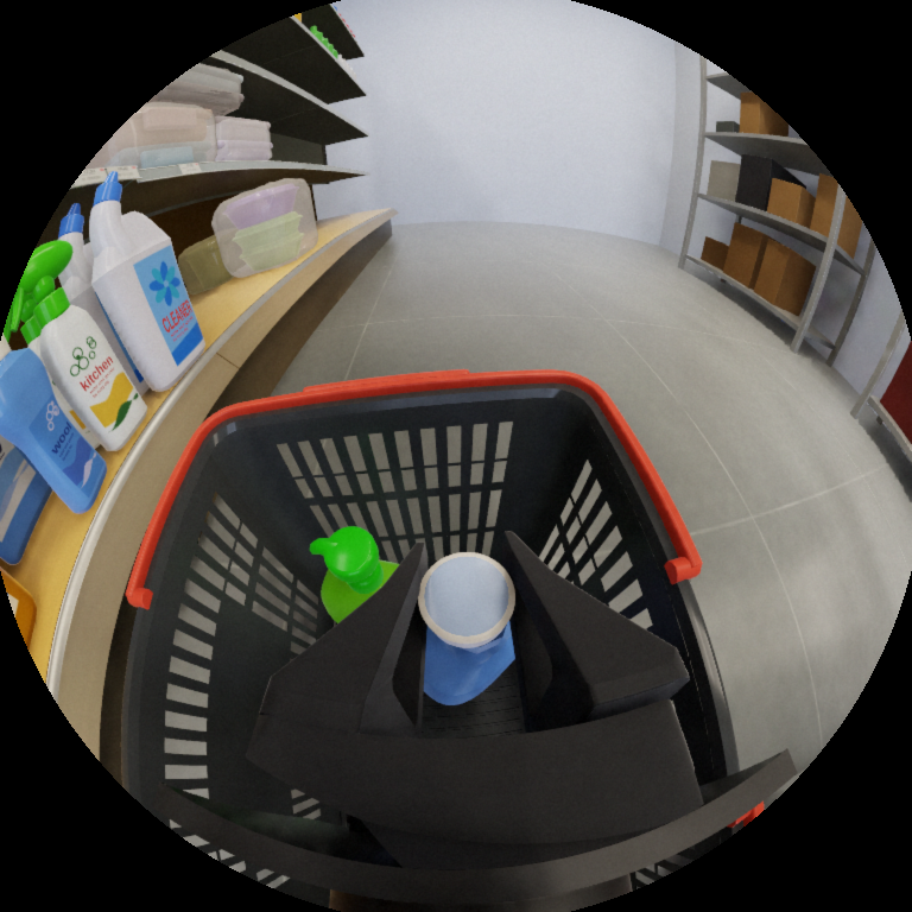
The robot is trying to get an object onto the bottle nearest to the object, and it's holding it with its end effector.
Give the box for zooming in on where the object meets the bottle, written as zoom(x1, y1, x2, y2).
zoom(390, 520, 540, 670)
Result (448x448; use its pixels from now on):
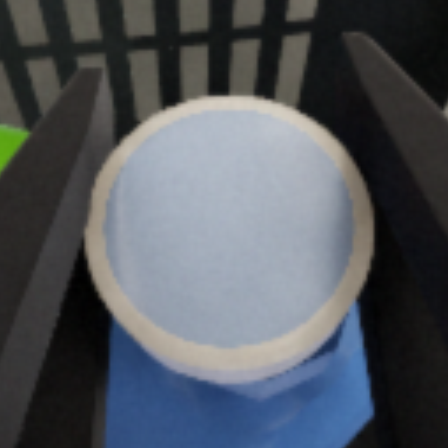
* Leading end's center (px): (231, 264)
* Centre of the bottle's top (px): (261, 285)
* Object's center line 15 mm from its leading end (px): (229, 238)
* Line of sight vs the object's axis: 11°
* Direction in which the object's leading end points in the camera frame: [0.04, 0.62, 0.79]
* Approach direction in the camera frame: [0.02, 0.68, 0.74]
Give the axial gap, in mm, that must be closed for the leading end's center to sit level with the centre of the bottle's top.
Unclear when looking along the axis: about 0 to 11 mm. A side view would settle it.
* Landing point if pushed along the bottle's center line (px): (231, 270)
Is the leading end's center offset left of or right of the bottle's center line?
Left
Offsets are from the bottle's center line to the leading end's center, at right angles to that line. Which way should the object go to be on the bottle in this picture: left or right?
right
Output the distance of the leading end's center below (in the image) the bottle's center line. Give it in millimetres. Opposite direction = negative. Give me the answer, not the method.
-2
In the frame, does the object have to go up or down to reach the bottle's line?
It has to go down in the frame.
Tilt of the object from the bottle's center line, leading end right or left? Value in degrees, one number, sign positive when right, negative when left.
+1
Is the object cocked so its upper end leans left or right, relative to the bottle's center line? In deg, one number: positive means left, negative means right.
+1
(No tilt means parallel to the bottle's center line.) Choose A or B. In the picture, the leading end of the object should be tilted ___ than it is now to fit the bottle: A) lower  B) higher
A
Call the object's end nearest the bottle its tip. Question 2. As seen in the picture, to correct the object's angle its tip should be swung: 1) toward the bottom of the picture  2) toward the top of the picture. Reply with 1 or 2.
1
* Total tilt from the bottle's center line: 5°
